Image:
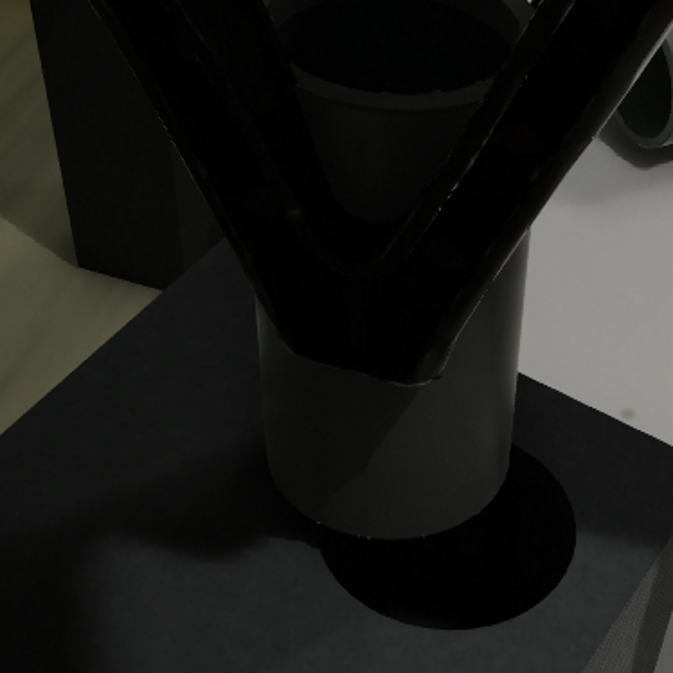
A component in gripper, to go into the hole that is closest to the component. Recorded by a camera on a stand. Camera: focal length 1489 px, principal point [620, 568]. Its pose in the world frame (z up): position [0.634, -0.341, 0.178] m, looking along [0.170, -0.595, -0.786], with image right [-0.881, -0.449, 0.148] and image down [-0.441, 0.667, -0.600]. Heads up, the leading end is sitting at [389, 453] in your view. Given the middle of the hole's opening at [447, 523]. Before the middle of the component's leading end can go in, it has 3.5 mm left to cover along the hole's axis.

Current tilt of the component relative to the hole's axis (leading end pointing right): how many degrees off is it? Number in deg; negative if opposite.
1
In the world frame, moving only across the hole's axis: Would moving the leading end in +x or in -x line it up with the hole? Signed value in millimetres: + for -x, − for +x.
8.9
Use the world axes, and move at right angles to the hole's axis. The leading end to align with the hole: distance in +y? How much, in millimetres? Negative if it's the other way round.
2.3
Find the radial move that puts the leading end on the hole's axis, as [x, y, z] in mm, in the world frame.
[-8.9, 2.3, 0.0]
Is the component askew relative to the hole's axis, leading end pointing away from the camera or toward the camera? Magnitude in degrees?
toward, 4°
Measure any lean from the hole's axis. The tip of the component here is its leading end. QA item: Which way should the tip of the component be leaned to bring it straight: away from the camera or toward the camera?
The tip should be leaned 4° away from the camera.
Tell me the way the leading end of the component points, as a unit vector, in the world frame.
[-0.06, 0.05, -1.00]
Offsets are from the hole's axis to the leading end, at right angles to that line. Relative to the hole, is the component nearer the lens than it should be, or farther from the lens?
Farther
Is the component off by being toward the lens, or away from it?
Away from the lens, 6.3 mm.
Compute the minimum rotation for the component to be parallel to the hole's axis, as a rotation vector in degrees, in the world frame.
[-3, -3, 0]
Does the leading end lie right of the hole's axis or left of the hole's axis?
left
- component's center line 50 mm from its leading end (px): [394, 26]
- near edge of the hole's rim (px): [442, 630]
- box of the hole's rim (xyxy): [315, 427, 576, 629]
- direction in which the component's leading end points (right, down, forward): [-0.12, 0.66, 0.74]
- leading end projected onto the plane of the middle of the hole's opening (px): [388, 474]
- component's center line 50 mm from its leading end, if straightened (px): [405, 52]
